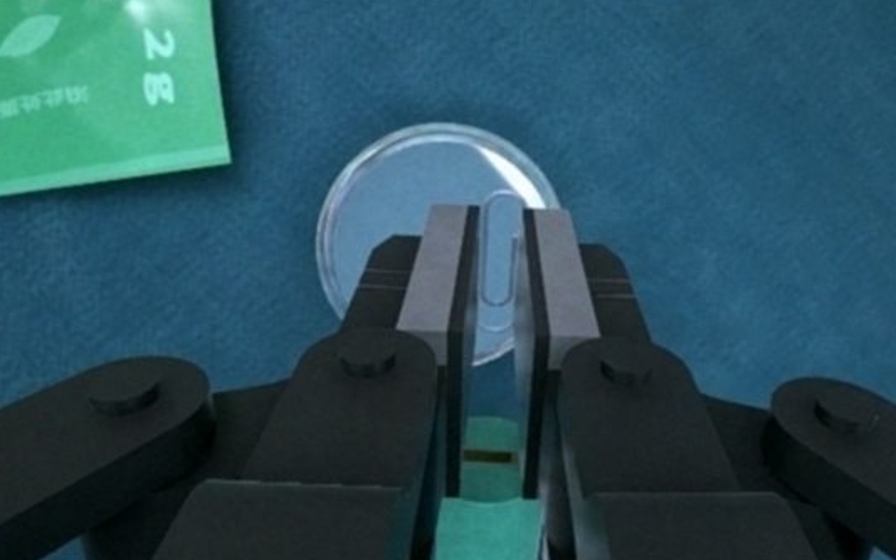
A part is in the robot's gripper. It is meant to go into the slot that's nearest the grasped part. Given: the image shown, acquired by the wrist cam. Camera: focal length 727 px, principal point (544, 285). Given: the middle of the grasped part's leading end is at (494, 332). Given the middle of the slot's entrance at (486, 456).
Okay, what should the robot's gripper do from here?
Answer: Tilt the part's back end 13° away from the camera, pivoting on its leading end. Roll it 4° clockwise, as seen from its back end. Move the part 0.06 cm toward the camera. Then slide it straight in.
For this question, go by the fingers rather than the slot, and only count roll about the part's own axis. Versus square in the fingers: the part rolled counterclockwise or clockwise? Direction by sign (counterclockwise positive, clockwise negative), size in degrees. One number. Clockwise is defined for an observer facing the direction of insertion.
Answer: 3
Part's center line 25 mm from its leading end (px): (501, 207)
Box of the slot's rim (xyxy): [460, 449, 511, 463]
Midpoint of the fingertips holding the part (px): (497, 288)
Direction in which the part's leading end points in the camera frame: [-0.08, 0.74, 0.66]
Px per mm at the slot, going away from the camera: 3.8
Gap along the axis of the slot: 2.60 cm
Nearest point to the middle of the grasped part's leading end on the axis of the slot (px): (495, 334)
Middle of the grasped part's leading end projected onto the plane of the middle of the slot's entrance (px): (485, 454)
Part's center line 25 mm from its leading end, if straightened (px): (505, 188)
